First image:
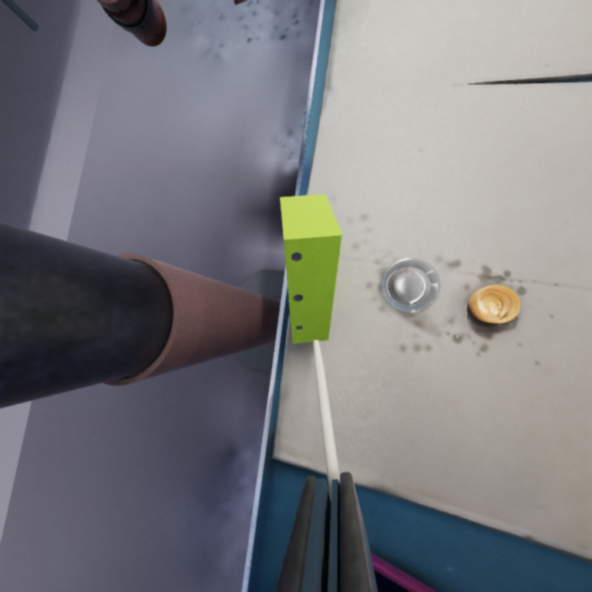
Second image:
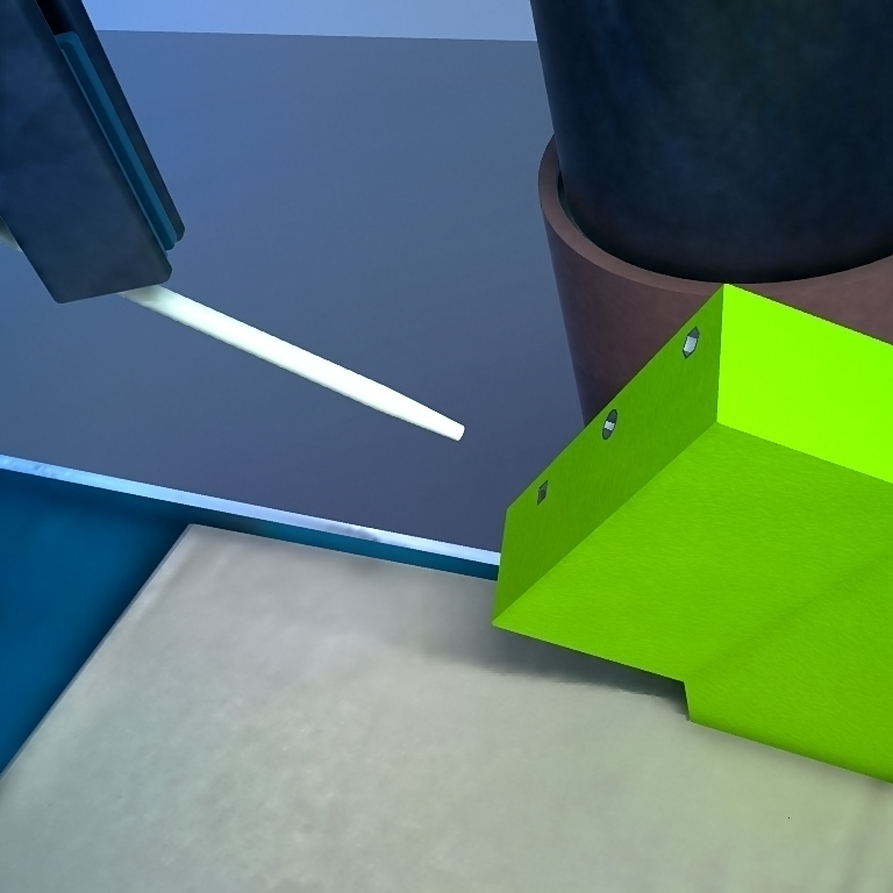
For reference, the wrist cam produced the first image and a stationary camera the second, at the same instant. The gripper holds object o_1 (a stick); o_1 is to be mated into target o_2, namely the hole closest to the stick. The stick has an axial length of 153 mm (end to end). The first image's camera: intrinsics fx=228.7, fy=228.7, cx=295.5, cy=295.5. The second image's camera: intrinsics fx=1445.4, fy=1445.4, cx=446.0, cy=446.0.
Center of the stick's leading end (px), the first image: [315, 341]
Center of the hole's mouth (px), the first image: [298, 298]
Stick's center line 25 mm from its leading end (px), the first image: [320, 380]
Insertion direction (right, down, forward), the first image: [-0.09, -0.73, 0.68]
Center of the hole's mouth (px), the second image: [609, 424]
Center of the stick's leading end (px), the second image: [462, 434]
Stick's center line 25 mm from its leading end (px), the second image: [350, 384]
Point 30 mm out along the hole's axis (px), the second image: [472, 378]
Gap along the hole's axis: 27.7 mm
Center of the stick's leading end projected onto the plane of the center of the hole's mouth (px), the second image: [587, 475]
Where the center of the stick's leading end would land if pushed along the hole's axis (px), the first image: [309, 305]
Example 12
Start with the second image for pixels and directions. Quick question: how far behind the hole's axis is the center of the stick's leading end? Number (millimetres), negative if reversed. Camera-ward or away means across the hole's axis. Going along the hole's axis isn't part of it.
2.9
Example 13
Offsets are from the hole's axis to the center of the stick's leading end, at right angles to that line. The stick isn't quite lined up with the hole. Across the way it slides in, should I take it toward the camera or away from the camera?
toward
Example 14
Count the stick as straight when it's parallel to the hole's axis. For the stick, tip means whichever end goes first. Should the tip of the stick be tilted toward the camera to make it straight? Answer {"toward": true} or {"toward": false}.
{"toward": true}
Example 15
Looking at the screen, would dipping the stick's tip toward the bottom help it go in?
No
